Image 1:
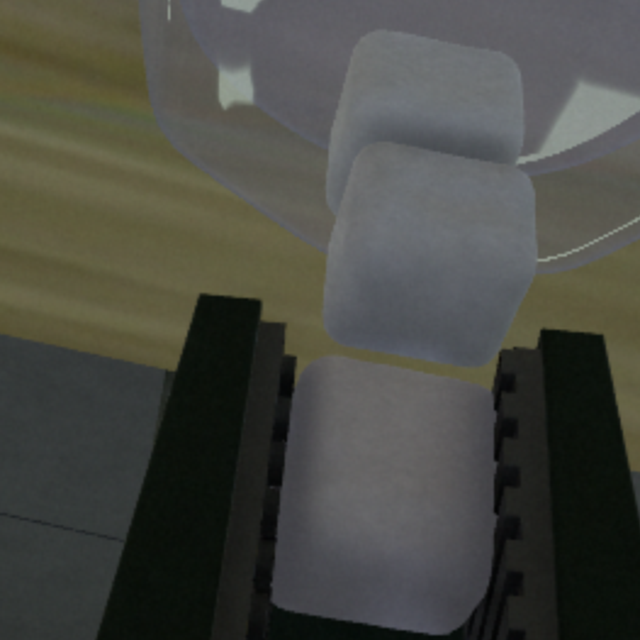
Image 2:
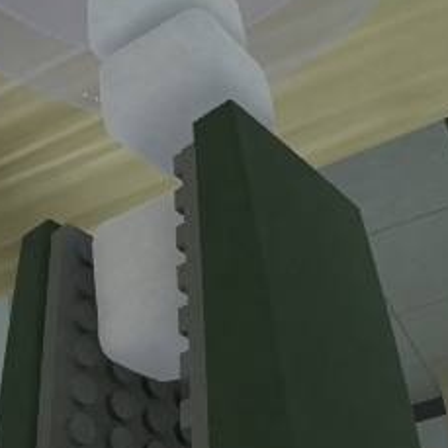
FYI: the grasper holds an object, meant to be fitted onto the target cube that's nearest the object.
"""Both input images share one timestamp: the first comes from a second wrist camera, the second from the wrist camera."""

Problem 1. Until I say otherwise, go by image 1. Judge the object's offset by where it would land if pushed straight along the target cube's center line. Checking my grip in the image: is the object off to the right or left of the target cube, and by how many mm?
Left, 2.6 mm
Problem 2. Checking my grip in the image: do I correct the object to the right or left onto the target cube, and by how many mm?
Right, 2.6 mm
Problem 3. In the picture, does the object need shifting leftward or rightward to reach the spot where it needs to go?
It needs shifting rightward.
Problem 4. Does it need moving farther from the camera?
Yes.
